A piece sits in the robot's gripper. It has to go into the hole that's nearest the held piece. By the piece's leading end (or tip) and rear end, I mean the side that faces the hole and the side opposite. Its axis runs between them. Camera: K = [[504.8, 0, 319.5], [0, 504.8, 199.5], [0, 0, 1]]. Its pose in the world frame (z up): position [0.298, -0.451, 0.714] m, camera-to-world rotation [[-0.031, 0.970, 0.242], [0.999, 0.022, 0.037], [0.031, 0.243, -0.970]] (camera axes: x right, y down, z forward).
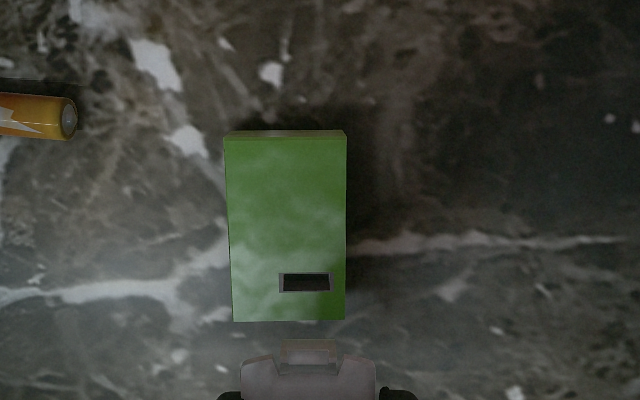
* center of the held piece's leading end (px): (308, 341)
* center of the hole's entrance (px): (306, 282)
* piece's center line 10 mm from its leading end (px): (308, 369)
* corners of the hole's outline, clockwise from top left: (282, 274), (330, 273), (330, 290), (283, 291)
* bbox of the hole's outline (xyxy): [282, 273, 330, 291]
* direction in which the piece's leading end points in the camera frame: [-0.02, -0.23, 0.97]
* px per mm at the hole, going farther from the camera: 3.8
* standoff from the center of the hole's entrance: 23.0 mm
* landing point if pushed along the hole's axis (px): (307, 293)
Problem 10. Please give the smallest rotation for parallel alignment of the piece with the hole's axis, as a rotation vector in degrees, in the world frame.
[-1, 1, 0]
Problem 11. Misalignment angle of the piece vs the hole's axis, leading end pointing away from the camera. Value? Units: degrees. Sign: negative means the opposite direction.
+0.9
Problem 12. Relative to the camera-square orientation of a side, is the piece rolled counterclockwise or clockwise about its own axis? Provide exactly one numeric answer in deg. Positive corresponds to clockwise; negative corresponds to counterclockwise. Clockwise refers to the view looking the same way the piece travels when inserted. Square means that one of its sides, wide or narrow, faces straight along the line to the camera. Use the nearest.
-0.5
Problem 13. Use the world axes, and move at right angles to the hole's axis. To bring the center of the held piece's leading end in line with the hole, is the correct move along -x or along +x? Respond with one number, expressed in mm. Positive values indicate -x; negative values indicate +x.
+2.8
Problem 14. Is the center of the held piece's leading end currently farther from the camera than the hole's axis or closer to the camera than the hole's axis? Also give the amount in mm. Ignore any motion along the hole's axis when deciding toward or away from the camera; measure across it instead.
2.8 mm farther
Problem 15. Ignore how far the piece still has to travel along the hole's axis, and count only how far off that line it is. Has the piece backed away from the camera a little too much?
Yes
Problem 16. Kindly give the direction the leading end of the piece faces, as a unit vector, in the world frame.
[0.01, 0.02, -1.00]
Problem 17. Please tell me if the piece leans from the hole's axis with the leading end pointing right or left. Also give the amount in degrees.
0.9 degrees right
